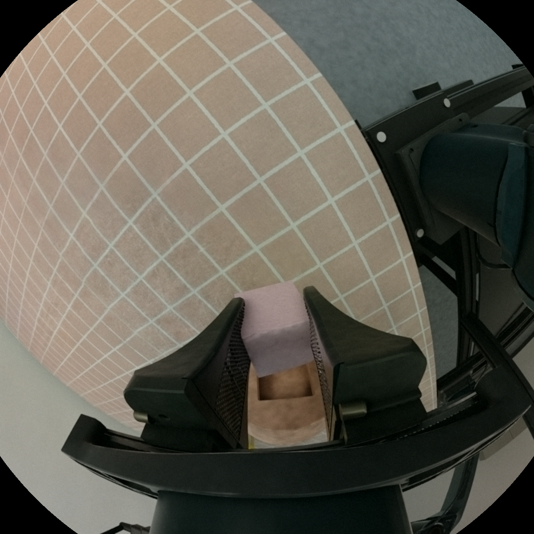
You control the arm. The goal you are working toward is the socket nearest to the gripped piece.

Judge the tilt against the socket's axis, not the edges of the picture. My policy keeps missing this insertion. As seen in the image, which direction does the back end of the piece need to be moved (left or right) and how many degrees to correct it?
Right, 6 degrees
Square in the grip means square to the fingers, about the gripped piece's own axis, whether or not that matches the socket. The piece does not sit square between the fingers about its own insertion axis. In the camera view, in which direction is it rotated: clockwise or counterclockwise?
Counterclockwise
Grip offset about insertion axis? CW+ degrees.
-11°
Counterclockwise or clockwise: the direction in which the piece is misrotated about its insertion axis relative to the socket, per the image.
counterclockwise
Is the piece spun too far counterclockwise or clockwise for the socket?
Counterclockwise
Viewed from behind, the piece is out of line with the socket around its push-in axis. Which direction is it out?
Counterclockwise
